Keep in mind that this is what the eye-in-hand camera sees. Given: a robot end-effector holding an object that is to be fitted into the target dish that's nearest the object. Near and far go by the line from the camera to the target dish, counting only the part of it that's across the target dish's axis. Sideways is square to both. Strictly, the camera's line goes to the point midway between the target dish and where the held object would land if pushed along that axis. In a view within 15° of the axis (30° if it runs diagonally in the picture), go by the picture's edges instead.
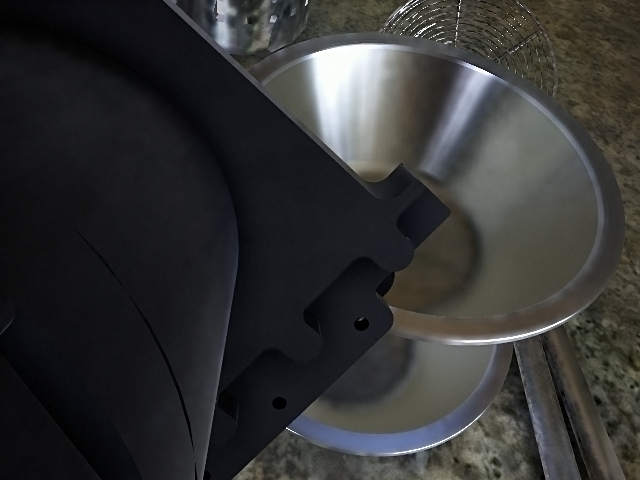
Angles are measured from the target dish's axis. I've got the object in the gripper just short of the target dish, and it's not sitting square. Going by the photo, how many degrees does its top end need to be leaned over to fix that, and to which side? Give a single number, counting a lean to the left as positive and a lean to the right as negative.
-1.6°
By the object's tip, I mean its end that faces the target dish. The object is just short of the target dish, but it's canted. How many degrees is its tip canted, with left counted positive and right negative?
-1.6°
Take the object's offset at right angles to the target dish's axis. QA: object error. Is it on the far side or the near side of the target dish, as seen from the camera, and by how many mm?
Far side, 6.5 mm
